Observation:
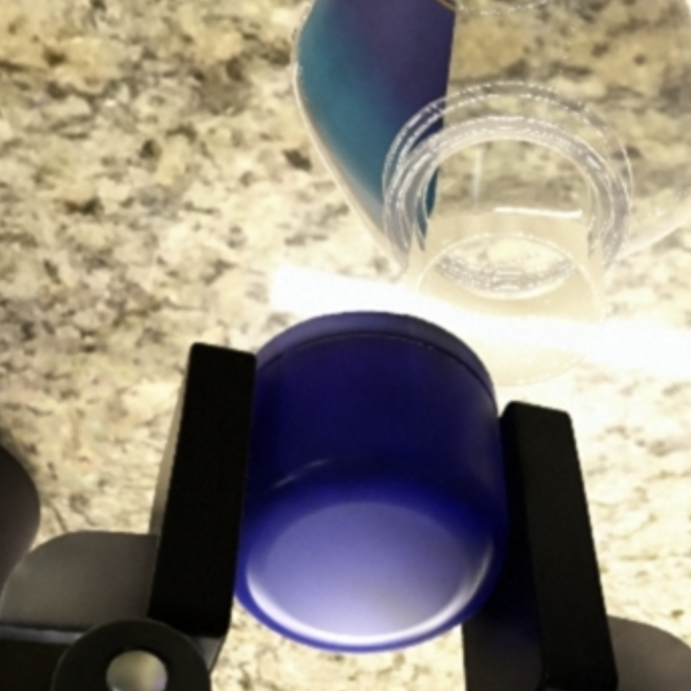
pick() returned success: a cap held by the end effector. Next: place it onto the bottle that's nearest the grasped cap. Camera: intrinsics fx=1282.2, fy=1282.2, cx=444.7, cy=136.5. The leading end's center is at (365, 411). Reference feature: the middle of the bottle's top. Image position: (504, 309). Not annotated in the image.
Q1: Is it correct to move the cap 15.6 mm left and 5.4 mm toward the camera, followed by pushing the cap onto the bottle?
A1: Not yet. That move goes the wrong way. Tilt the cap's back end 6.0° left, pivoting on its leading end. Shift the cap 15.6 mm right and 5.4 mm toward the camera. Then guide it straight on.
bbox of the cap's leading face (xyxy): [233, 307, 496, 504]
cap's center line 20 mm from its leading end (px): (364, 546)
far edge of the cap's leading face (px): (360, 505)
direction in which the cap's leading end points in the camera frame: [-0.05, -0.51, 0.86]
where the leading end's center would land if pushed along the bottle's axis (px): (377, 331)
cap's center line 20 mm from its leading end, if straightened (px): (344, 545)
